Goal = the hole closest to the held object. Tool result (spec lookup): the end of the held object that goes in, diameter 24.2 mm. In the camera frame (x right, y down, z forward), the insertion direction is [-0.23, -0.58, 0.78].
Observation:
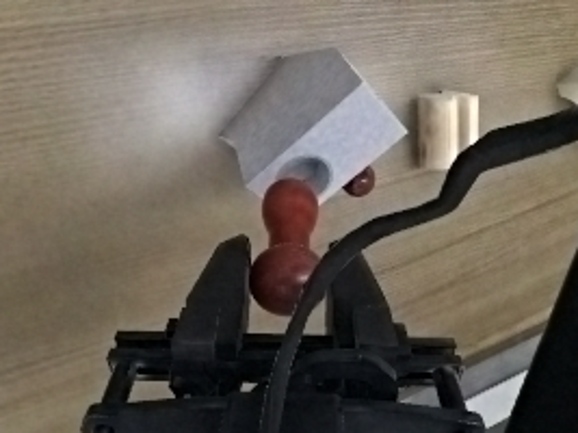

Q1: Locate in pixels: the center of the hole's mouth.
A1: [304, 180]

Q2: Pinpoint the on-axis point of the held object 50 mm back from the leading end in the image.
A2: [288, 286]

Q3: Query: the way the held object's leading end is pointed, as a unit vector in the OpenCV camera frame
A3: [0.00, -0.56, 0.83]

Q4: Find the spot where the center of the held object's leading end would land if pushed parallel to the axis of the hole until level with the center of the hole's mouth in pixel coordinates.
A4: [281, 173]

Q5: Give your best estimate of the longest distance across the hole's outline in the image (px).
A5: 54 px

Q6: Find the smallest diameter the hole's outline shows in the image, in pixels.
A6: 41 px

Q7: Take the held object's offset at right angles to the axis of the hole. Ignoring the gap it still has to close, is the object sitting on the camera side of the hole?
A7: Yes

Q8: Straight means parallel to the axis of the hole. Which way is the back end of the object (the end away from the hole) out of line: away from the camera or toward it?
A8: Toward it

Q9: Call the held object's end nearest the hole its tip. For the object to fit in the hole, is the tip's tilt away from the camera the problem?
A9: Yes

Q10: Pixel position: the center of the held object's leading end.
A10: [290, 199]
